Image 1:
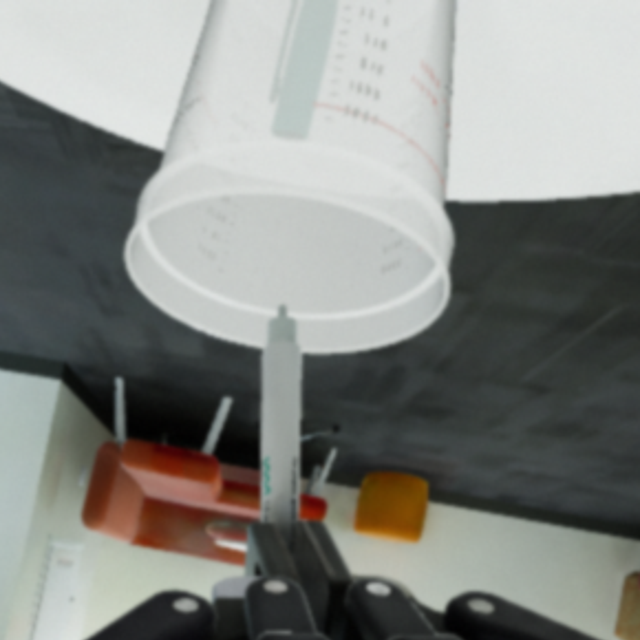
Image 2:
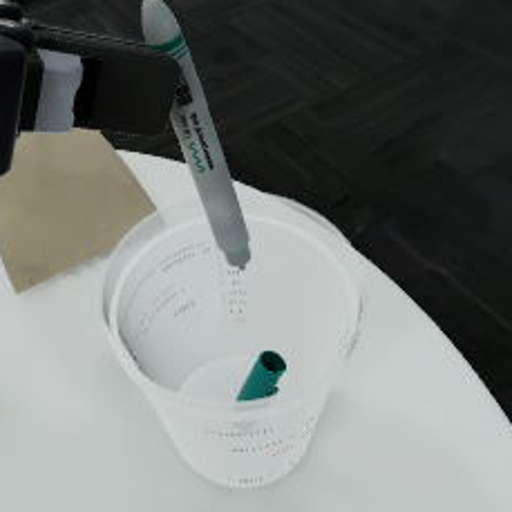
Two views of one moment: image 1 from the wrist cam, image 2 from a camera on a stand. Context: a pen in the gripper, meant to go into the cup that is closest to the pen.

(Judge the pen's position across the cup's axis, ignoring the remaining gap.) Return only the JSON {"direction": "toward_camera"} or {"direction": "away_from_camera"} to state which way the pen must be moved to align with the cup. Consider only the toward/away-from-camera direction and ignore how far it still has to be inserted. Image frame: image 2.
{"direction": "toward_camera"}
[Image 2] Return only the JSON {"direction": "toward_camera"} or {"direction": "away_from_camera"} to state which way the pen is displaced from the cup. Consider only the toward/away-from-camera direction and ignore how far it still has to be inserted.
{"direction": "away_from_camera"}
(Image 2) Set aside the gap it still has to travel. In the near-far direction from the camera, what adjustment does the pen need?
Move it nearer the camera.
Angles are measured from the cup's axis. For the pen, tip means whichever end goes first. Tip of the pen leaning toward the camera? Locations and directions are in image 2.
Yes
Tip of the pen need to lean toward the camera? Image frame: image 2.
No
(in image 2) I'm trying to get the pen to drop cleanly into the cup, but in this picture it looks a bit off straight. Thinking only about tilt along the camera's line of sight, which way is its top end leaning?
Away from the camera
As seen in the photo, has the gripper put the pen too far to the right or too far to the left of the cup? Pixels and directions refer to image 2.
It has put it too far to the right.
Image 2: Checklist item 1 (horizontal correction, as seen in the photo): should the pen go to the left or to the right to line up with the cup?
Left
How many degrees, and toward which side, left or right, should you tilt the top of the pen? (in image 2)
11 degrees, right
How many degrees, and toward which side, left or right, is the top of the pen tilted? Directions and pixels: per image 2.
11 degrees, left
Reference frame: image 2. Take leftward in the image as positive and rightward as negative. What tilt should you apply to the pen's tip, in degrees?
11°
